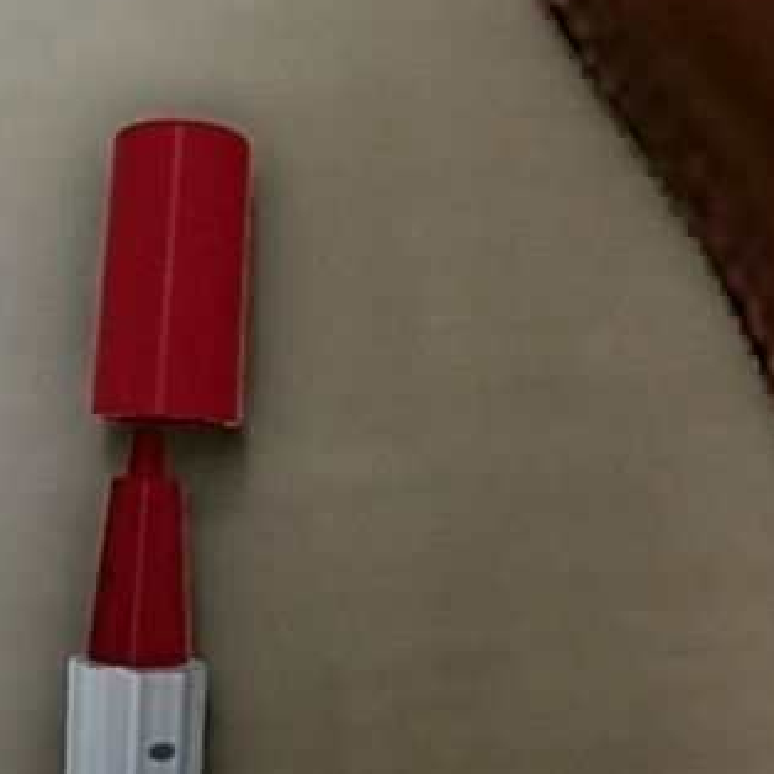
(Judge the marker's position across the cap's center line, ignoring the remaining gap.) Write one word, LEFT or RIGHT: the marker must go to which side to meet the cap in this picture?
RIGHT
